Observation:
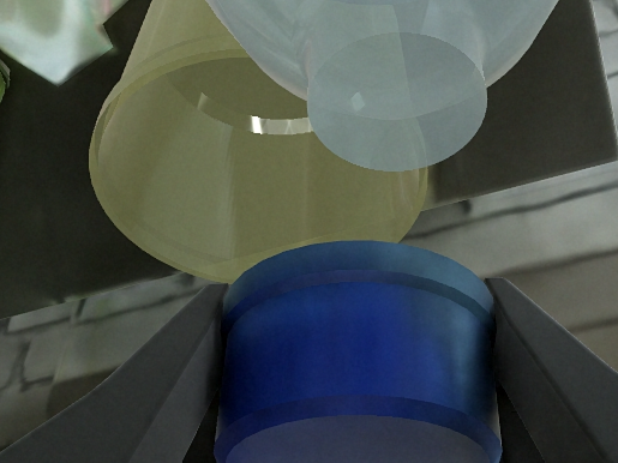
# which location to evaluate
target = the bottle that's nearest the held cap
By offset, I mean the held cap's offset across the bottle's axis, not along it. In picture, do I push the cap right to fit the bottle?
Yes
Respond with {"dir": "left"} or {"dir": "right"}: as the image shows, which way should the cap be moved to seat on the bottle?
{"dir": "right"}
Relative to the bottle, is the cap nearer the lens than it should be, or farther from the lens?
Farther
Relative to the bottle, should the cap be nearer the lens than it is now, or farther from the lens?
Nearer
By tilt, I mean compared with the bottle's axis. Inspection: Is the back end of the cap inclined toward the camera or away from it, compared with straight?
The back end is inclined 5° away from the camera.
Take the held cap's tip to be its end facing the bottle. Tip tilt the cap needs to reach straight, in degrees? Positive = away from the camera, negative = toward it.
+5°
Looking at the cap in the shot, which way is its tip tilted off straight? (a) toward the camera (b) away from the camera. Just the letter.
a
